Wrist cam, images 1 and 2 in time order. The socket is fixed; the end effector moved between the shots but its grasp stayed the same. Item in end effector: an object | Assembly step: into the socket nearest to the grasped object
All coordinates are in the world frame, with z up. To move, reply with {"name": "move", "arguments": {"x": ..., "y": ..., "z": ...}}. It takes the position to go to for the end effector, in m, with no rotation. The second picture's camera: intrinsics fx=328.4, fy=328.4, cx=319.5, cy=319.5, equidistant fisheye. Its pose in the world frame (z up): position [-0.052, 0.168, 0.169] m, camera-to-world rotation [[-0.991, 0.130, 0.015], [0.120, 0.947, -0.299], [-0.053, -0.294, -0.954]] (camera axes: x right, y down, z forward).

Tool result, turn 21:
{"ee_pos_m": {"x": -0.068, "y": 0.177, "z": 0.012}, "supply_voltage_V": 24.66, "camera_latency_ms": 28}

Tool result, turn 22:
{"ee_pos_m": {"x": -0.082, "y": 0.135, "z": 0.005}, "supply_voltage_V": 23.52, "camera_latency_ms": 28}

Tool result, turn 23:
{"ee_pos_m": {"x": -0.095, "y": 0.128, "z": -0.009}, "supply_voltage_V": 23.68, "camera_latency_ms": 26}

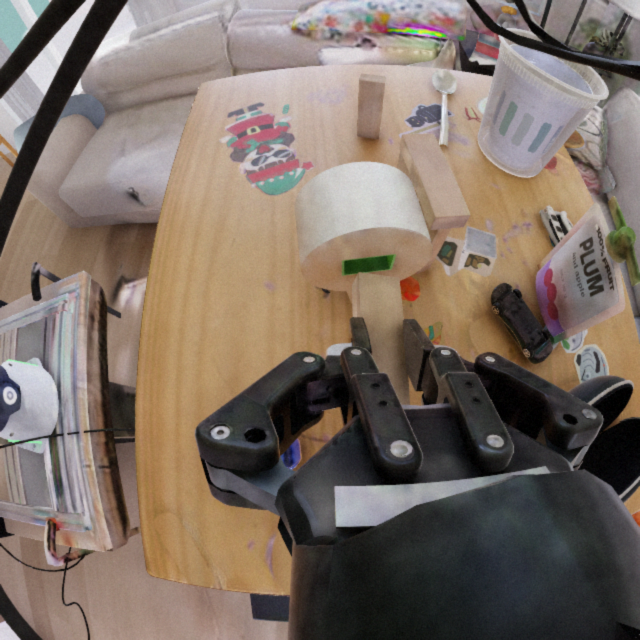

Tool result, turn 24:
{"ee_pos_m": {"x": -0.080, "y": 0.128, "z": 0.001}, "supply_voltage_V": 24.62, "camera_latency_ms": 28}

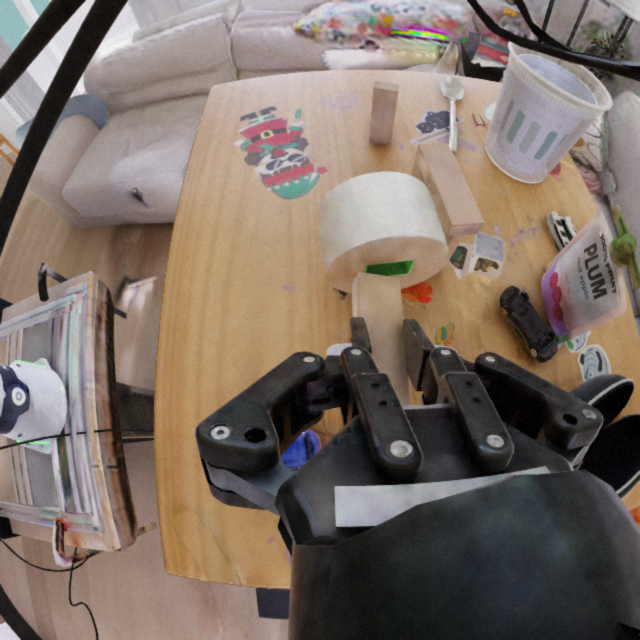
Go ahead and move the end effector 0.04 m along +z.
{"name": "move", "arguments": {"x": -0.080, "y": 0.128, "z": 0.041}}
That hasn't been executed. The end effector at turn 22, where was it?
{"x": -0.082, "y": 0.135, "z": 0.005}
